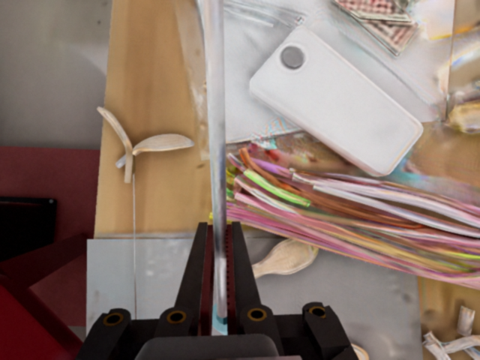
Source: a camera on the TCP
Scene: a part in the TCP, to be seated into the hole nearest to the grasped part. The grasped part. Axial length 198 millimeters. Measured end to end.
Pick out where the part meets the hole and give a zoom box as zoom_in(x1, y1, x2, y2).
zoom_in(170, 260, 270, 360)
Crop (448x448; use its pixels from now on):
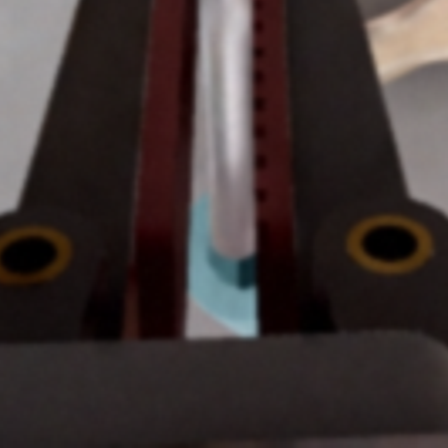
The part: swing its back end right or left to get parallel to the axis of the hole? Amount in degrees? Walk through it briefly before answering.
Leading end at (235, 238)
30 mm back along its center line: (231, 109)
If it were straight, that would be at (193, 197)
The difference has a component of 32.0 px right
At about 7.67 px/mm, that's 32.0 / 7.67 = 4.2 mm
Its back end leans asin(4.2 / 30) = 8° that way, so its leading end points left
Answer: left, 8 deg
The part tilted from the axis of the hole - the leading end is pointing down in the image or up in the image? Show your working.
Leading end at (235, 238)
30 mm back along its center line: (231, 109)
If it were straight, that would be at (193, 197)
The difference has a component of 90.6 px up in the image
At about 7.97 px/mm, that's 90.6 / 7.97 = 11.4 mm
Its back end leans asin(11.4 / 30) = 22° that way, so its leading end points down in the image
Answer: down
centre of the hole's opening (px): (245, 248)
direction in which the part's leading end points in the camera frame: [-0.01, 0.78, 0.63]
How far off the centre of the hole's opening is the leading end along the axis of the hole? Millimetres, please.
Unclear from nearly end-on: about 0 to 18 mm. A look from the side would settle it.
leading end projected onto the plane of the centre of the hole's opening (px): (246, 249)
